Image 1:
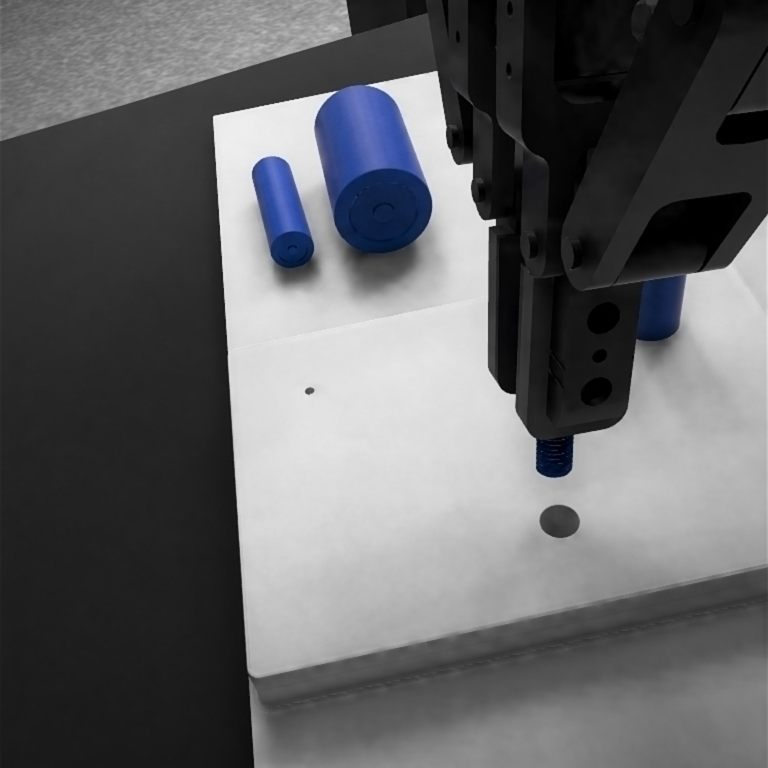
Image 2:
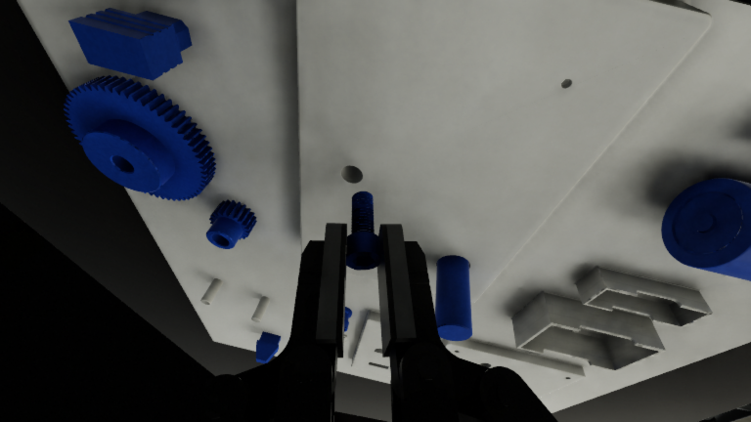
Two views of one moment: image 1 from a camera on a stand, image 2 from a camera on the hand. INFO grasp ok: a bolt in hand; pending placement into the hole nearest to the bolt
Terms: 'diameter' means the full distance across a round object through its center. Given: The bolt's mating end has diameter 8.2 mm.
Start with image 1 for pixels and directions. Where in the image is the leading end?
[554, 468]
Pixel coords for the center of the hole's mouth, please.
[559, 520]
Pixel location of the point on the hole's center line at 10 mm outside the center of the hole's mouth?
[560, 495]
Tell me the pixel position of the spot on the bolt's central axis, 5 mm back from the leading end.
[554, 450]
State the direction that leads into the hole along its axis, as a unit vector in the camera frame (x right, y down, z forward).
[0.13, 0.69, 0.71]
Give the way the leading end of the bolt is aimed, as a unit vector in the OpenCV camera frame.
[0.08, 0.84, 0.54]
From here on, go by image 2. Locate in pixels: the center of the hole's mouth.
[351, 174]
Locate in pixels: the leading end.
[362, 197]
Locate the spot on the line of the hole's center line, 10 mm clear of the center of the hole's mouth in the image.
[346, 190]
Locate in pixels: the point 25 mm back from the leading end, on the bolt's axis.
[363, 253]
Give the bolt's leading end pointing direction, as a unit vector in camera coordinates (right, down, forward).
[-0.04, -0.78, 0.62]
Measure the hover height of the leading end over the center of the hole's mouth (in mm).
11.1 mm
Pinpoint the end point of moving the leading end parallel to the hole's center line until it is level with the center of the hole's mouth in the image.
[367, 179]
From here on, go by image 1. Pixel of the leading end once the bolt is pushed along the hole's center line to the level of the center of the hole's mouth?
[553, 496]
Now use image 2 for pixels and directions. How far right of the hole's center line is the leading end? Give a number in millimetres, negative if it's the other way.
6.9
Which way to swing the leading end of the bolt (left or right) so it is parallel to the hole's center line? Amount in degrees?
Right, 13°
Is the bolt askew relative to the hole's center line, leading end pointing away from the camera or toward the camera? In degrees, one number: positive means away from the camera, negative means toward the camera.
-3
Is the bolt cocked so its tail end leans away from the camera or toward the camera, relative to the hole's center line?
Away
